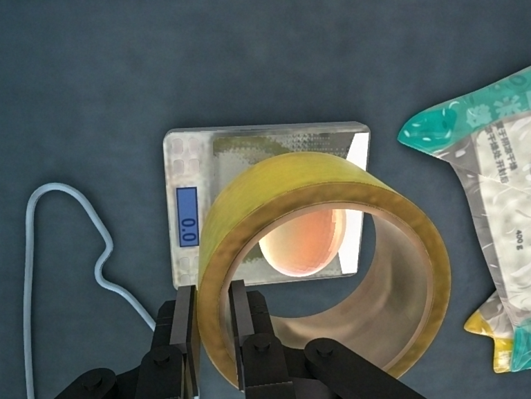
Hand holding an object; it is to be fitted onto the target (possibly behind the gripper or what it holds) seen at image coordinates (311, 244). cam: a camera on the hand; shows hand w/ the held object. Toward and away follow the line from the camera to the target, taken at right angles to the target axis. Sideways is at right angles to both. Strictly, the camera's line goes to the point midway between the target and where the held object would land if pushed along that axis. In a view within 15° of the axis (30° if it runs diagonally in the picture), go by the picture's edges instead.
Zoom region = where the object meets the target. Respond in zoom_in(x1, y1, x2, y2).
zoom_in(150, 99, 450, 399)
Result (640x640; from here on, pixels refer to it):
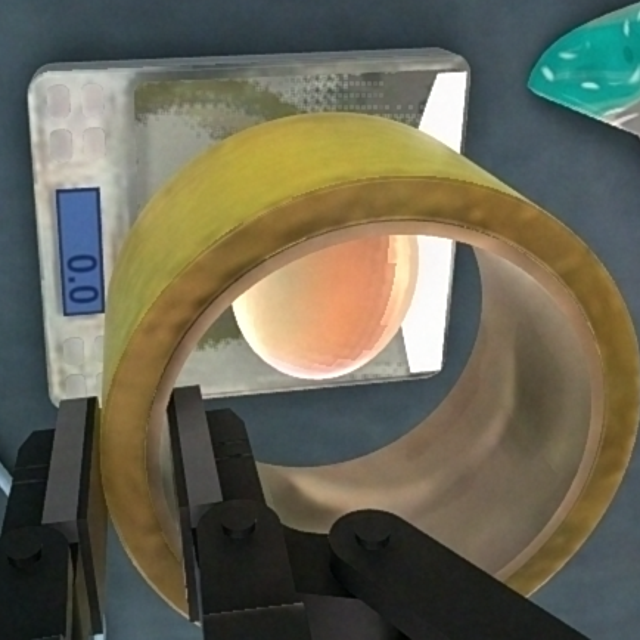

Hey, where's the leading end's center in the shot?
(319, 321)

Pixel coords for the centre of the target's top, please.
(344, 310)

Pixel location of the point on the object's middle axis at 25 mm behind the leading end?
(345, 372)

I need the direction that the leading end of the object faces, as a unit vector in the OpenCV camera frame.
[-0.14, -0.31, 0.94]

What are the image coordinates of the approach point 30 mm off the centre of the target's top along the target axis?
(380, 369)

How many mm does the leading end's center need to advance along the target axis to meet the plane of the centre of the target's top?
3.7 mm

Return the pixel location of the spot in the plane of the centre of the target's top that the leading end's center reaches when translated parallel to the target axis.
(316, 315)

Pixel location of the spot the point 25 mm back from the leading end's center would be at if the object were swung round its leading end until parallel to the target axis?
(346, 371)
